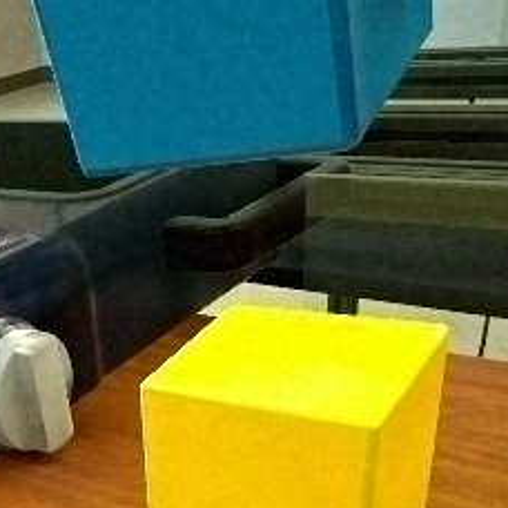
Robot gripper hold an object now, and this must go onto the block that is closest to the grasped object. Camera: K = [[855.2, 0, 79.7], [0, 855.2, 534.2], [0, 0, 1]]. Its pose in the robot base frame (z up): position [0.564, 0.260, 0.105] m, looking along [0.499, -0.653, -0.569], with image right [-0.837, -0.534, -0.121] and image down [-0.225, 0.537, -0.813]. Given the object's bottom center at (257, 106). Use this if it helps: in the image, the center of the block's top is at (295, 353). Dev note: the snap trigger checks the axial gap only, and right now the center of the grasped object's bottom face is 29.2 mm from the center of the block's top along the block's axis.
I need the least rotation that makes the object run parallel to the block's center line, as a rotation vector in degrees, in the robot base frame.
[12, -5, 0]

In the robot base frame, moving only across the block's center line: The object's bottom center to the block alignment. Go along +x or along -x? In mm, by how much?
-x, 3.6 mm

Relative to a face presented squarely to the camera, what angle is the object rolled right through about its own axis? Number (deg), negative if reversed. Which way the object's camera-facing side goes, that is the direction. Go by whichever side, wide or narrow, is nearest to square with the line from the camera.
-24

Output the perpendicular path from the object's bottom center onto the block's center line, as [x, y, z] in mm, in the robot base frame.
[-3.6, -3.4, 0.0]

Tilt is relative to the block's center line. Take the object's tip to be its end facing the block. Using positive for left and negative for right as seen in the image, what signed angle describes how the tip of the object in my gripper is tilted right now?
-9°

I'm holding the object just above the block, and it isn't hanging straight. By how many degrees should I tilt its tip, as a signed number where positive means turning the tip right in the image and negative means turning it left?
-9°

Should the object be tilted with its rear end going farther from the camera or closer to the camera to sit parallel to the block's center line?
farther

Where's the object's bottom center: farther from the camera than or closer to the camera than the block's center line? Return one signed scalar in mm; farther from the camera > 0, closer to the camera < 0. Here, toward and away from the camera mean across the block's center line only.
-1.9

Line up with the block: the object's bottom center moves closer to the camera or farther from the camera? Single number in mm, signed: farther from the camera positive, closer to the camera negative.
1.9

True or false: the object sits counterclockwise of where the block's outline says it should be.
True.
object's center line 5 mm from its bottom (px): (249, 56)
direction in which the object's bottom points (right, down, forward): [0.30, 0.70, 0.65]
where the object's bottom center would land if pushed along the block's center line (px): (258, 360)
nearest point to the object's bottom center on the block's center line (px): (301, 98)
